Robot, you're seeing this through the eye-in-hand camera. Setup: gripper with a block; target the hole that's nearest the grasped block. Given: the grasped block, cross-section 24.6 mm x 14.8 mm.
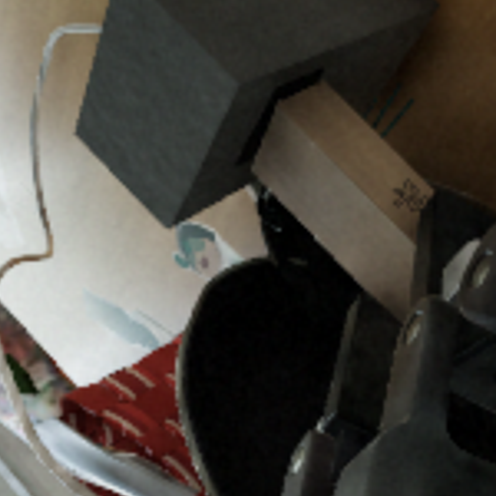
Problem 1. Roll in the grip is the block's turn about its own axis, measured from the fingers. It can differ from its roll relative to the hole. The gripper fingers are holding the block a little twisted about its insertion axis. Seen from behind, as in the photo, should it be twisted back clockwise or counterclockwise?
Clockwise
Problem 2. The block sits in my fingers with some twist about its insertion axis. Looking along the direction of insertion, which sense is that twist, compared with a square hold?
Counterclockwise
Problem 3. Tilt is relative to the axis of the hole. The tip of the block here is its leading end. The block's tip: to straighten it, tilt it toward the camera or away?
Toward, by 3°.
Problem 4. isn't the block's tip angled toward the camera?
no
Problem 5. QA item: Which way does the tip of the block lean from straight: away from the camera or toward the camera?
The tip leans 3° away from the camera.
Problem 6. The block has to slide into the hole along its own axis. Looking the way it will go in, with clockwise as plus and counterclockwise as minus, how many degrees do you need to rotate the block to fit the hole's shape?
+7°
